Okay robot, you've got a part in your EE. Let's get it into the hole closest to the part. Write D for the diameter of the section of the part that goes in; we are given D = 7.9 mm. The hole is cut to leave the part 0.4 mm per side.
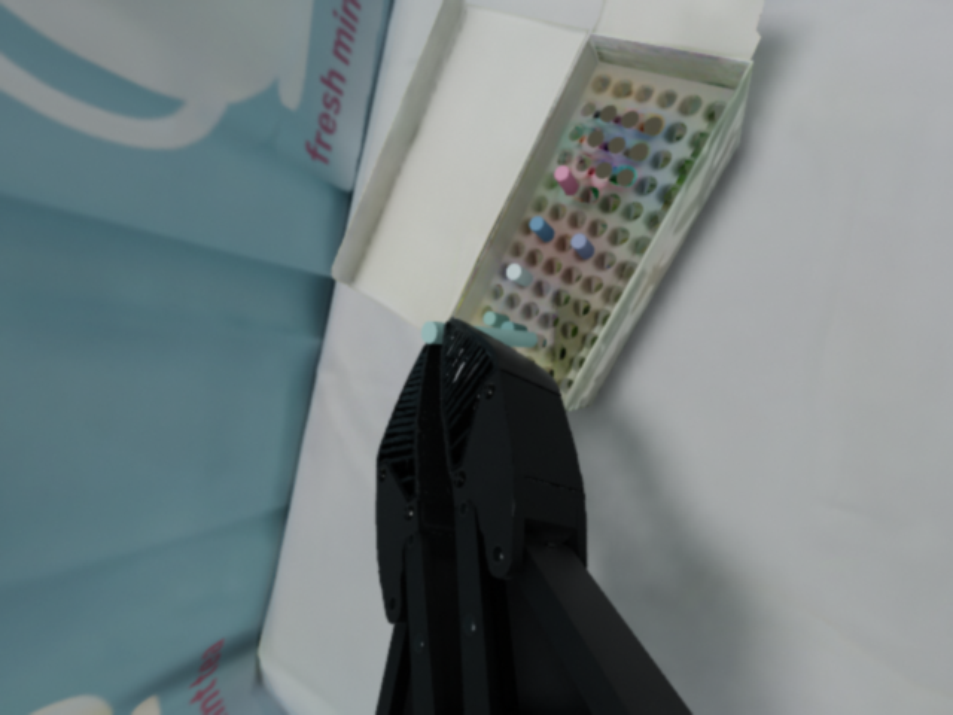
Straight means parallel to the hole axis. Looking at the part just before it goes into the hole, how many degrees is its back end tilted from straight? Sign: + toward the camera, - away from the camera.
-12°

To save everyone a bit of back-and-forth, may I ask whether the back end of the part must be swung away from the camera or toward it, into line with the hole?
Toward

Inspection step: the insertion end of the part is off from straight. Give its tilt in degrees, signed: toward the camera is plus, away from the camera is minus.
12°

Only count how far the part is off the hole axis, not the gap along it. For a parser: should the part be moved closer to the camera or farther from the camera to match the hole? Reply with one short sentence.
It should be moved farther from the camera.

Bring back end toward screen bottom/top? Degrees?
Toward screen top, 5°

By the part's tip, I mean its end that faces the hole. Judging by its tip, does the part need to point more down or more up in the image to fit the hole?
down
